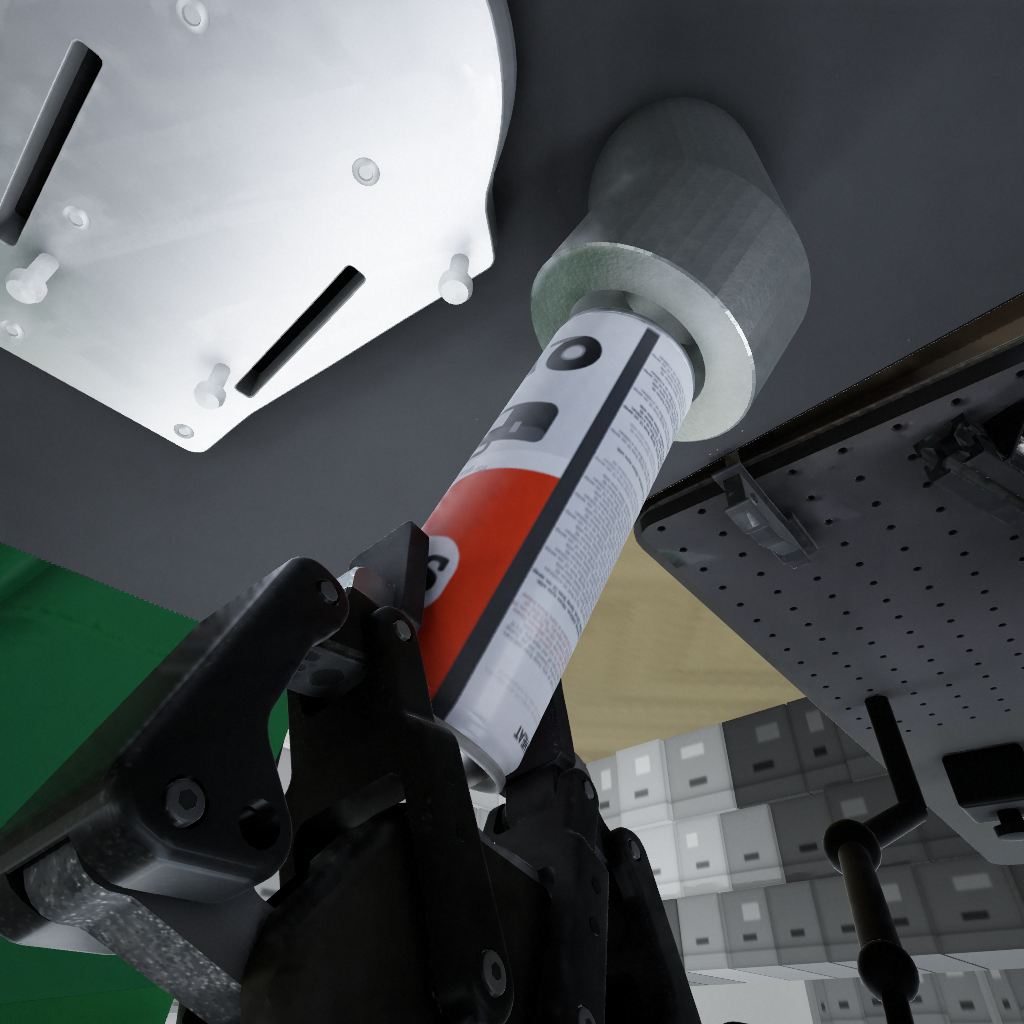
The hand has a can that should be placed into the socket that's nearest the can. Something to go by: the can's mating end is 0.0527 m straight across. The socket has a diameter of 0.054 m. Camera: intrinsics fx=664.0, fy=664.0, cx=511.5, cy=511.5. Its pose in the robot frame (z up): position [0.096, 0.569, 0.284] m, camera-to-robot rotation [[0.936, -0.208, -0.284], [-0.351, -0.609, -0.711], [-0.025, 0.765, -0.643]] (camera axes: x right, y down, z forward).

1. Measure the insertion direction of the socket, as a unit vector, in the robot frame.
[0.57, 0.00, -0.82]

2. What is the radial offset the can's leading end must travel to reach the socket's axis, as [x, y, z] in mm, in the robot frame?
[0.0, 0.4, 0.0]

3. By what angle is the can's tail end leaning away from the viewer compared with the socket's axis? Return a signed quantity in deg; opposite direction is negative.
-9

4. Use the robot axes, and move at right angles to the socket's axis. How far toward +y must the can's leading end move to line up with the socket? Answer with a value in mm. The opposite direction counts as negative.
0

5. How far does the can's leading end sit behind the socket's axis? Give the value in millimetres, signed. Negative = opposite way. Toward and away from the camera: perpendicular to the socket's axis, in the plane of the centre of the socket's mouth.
0

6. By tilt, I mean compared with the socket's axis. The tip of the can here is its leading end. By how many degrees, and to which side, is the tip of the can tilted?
4° to the left

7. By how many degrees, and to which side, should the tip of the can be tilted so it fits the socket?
4° to the right

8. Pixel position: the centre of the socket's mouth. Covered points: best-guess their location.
(633, 354)

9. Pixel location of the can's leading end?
(622, 370)

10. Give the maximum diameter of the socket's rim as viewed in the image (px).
153 px

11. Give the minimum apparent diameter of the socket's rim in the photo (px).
100 px

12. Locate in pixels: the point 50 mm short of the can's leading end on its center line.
(563, 471)

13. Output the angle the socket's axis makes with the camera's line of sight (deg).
52°

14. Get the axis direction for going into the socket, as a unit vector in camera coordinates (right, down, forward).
[0.55, -0.75, 0.37]

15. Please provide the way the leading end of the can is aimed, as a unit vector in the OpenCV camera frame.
[0.45, -0.74, 0.50]

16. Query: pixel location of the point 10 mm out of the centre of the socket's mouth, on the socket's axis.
(619, 373)

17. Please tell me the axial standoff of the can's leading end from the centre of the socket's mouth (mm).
8 mm

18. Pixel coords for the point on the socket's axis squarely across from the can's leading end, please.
(622, 369)

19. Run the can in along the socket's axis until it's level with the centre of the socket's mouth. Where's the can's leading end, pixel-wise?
(633, 355)
